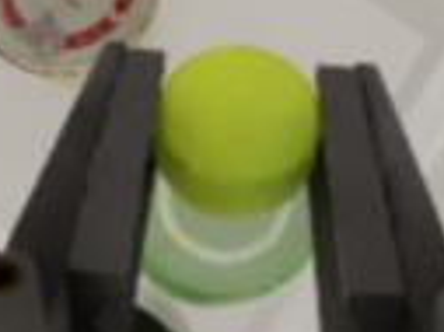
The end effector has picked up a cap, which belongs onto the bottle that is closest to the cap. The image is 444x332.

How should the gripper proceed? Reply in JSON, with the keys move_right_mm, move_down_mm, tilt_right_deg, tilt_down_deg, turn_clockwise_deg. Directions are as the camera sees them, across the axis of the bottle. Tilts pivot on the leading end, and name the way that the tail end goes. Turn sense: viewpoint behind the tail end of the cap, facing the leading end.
{"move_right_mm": -1.1, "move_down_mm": 8.2, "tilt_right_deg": -2, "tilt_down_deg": 23, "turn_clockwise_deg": 0}
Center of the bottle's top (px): x=227, y=192
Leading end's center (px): x=234, y=146
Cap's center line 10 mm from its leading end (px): x=238, y=119
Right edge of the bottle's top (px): x=287, y=192
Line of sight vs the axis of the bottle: 3°
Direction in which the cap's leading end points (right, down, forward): [-0.06, 0.50, 0.86]
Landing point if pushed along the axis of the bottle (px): x=232, y=154
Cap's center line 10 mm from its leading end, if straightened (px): x=236, y=140
